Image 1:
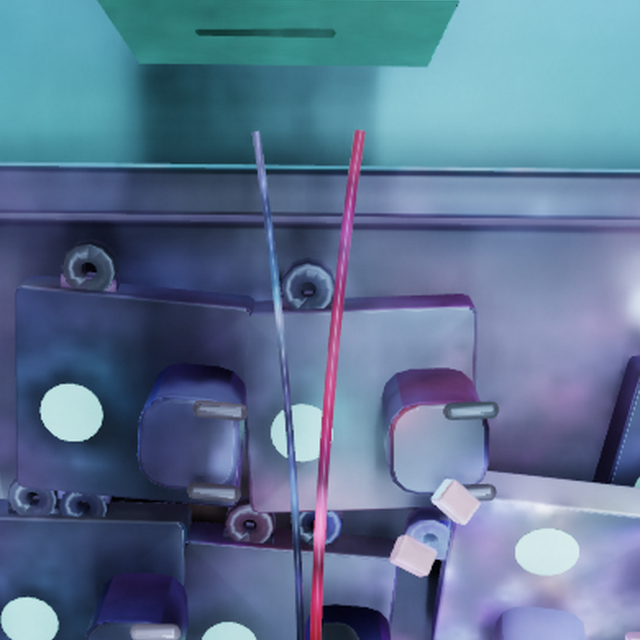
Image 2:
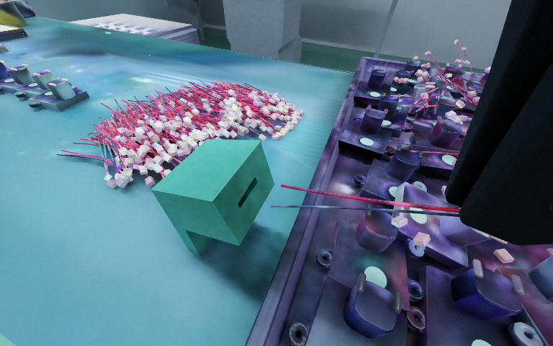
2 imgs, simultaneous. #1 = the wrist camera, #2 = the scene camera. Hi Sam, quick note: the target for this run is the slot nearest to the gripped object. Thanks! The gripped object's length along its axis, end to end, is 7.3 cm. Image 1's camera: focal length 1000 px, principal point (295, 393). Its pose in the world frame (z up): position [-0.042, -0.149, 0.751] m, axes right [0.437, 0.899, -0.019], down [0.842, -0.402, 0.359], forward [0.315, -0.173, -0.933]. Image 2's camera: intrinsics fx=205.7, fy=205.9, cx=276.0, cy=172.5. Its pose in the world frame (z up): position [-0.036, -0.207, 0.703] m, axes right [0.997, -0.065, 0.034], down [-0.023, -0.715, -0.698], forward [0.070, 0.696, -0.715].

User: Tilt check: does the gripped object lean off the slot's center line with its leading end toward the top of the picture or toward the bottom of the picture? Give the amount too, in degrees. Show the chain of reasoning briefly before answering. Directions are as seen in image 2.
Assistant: Leading end at (276, 195)
50 mm back along its center line: (426, 211)
If it were straight, that would be at (425, 217)
The difference has a component of 6.6 px toward the top of the picture
At about 3.4 px/mm, that's 6.6 / 3.4 = 1.9 mm
Its tail end leans asin(1.9 / 50) = 2° that way, so its leading end points toward the bottom of the picture
Answer: 2° down

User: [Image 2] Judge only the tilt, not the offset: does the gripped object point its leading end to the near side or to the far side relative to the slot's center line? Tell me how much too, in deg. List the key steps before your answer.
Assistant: Leading end at (276, 195)
50 mm back along its center line: (426, 211)
If it were straight, that would be at (425, 217)
The difference has a component of 1.4 px to the near side
At about 0.76 px/mm, that's 1.4 / 0.76 = 1.8 mm
Its tail end leans asin(1.8 / 50) = 2° that way, so its leading end points to the far side
Answer: 2° to the far side

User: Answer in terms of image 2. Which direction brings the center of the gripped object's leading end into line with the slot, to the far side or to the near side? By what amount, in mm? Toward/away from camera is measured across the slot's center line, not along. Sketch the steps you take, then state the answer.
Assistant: Image 2: leading end at (276, 195), slot at (248, 191)
Image 1: leading end at (308, 130), slot at (265, 32)
Let g be the gap along the axis, d the offset away from image 2's camera, and s the offset downward in image 2
s ≈ -0.4 mm
In image 2 it looks 11.4 mm out along the axis: 0.84 g + 0.55 d = 11.4
In image 1 it looks 4.9 mm across the axis (right is positive): 0.68 d - 0.74 s = 4.9
Solving: g = 9.1 mm, d = 6.8 mm
Answer: 6.8 mm to the near side
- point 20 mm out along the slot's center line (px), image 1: (263, 224)
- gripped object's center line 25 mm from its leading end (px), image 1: (306, 355)
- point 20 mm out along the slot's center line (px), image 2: (295, 199)
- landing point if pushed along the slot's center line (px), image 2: (257, 192)
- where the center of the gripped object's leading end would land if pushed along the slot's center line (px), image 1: (310, 46)

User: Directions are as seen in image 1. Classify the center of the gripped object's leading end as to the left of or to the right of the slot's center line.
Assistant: right

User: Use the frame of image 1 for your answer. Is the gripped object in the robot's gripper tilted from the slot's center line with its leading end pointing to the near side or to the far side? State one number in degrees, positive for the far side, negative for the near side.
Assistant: 3

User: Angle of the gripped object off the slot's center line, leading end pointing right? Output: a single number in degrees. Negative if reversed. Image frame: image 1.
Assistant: 0
